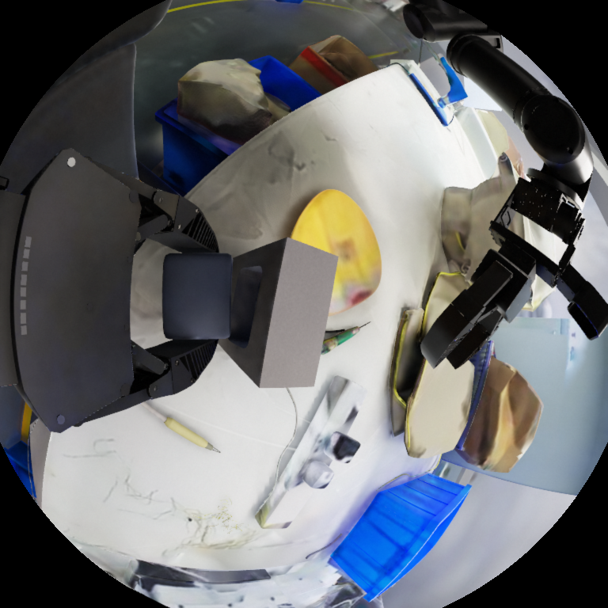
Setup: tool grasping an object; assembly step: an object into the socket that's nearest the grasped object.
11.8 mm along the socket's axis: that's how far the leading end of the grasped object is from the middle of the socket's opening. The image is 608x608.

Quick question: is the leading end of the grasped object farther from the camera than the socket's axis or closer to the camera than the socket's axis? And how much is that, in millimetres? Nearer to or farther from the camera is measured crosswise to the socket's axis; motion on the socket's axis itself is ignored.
Unclear from this view: probably between 5.0 mm closer and 6.0 mm farther. A closer look or another angle would help.
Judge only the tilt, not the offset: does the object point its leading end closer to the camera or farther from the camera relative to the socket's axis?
closer
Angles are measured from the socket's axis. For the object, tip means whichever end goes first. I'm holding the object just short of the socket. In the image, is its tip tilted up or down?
Up
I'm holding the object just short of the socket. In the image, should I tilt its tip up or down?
Down
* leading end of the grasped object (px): (229, 296)
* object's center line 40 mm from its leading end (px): (179, 295)
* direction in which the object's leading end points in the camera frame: [0.93, 0.01, 0.36]
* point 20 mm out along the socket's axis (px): (218, 301)
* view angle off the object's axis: 87 degrees
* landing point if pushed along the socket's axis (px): (243, 299)
